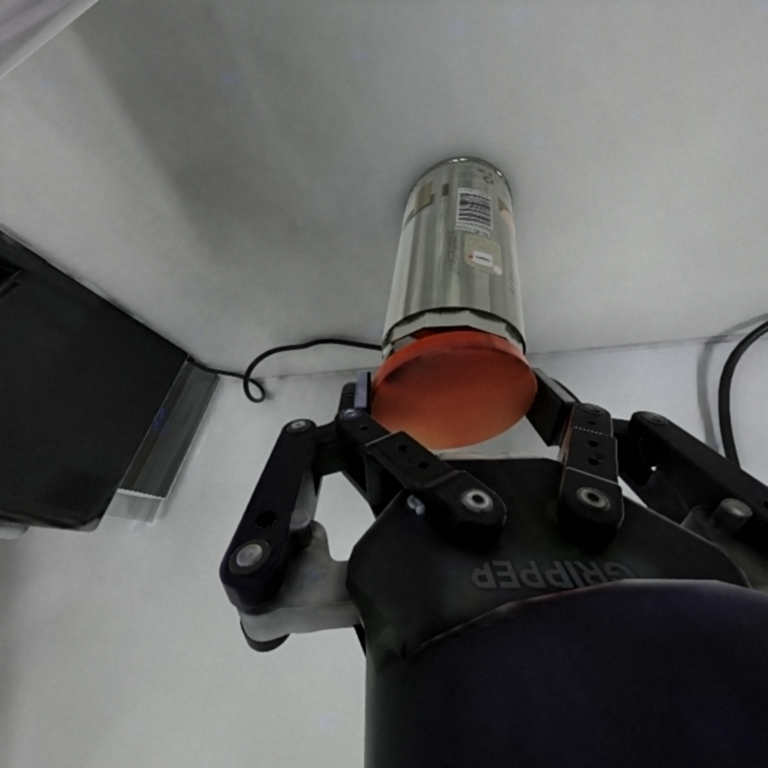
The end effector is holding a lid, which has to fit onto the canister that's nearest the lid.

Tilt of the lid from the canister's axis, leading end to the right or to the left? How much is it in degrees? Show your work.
Leading end at [447, 392]
10 mm back along its center line: [451, 408]
If it were straight, that would be at [446, 410]
The difference has a component of 4.3 px to the right
At about 2.17 px/mm, that's 4.3 / 2.17 = 2.0 mm
Its rear end leans asin(2.0 / 10) = 12° that way, so its leading end points to the left
Answer: Left, 12°
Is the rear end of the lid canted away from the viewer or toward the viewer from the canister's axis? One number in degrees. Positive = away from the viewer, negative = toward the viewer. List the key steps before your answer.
Leading end at [447, 392]
10 mm back along its center line: [451, 408]
If it were straight, that would be at [446, 410]
The difference has a component of 1.7 px toward the viewer
At about 0.91 px/mm, that's 1.7 / 0.91 = 1.9 mm
Its rear end leans asin(1.9 / 10) = 11° that way, so its leading end points away from the viewer
Answer: -11
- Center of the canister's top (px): [449, 369]
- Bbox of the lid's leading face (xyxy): [370, 331, 528, 434]
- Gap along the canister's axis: 13.6 mm
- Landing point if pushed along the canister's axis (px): [448, 368]
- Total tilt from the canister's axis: 16°
